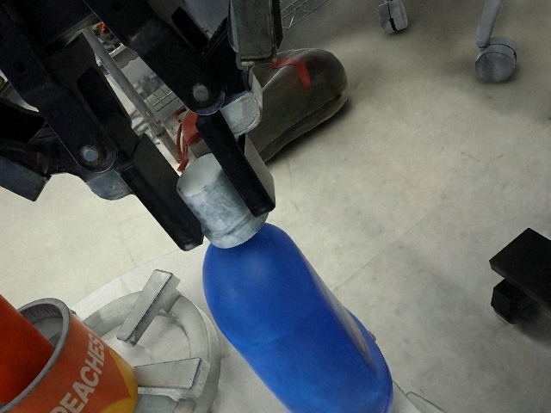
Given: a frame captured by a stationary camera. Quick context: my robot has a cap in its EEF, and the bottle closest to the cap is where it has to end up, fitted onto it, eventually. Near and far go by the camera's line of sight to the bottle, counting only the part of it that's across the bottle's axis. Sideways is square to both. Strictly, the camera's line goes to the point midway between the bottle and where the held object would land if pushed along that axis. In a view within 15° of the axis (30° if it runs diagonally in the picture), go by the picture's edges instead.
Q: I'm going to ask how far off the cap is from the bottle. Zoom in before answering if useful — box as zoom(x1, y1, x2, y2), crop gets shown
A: zoom(190, 160, 330, 300)
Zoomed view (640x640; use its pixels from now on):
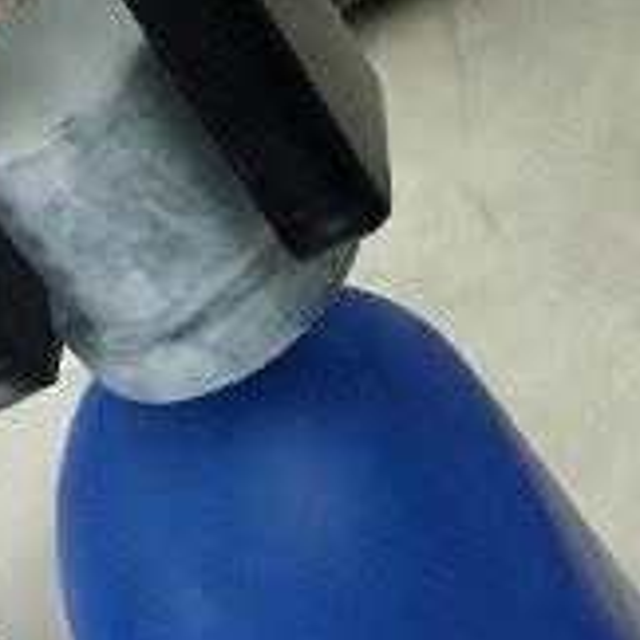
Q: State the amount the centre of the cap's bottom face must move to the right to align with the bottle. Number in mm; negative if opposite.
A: -8.1
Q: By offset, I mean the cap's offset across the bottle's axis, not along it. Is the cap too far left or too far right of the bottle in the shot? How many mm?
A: Right, 8.1 mm
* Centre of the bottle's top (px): (178, 381)
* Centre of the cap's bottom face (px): (225, 271)
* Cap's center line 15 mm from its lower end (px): (116, 145)
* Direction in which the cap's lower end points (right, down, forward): [0.49, 0.63, 0.60]
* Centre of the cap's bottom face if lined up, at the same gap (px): (141, 336)
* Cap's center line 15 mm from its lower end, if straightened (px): (129, 141)
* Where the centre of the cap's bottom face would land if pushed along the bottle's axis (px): (260, 317)
